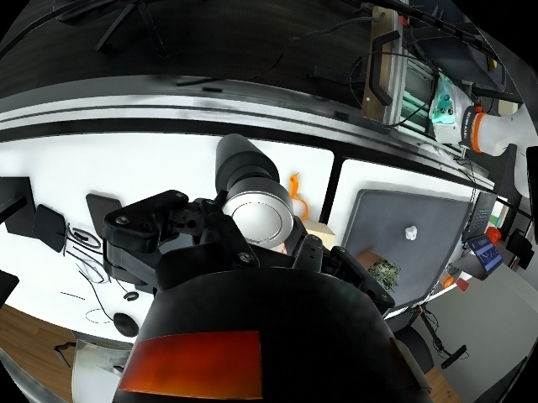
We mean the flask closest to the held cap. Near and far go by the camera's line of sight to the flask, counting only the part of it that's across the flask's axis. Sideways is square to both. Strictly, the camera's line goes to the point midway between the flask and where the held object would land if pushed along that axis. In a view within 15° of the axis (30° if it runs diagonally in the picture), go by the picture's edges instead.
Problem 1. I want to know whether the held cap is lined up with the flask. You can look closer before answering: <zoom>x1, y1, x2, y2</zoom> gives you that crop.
<zoom>200, 140, 310, 250</zoom>
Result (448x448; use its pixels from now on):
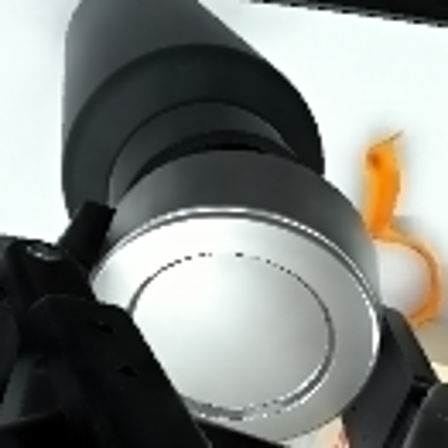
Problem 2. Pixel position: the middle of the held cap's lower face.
(238, 274)
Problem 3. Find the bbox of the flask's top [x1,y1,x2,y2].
[113, 129, 325, 331]
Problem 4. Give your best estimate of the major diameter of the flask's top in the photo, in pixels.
214 px
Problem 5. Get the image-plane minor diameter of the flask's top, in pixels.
195 px
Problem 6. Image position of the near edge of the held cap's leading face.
(182, 155)
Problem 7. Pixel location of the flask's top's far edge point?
(259, 321)
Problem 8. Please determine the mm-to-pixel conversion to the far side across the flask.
4.1
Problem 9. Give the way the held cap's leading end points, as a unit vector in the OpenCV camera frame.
[0.04, -0.54, 0.84]
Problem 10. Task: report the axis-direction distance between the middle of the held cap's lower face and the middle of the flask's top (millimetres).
22.0 mm
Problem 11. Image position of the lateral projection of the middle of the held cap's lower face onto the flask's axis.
(239, 275)
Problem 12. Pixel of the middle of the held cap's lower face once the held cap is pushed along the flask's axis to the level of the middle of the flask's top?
(220, 233)
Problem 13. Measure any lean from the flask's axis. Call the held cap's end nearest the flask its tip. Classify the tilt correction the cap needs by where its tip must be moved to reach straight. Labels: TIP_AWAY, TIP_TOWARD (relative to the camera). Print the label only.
TIP_AWAY
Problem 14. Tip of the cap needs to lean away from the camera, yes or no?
Yes
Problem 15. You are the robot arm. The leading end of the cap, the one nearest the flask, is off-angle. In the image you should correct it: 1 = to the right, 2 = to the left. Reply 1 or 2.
2
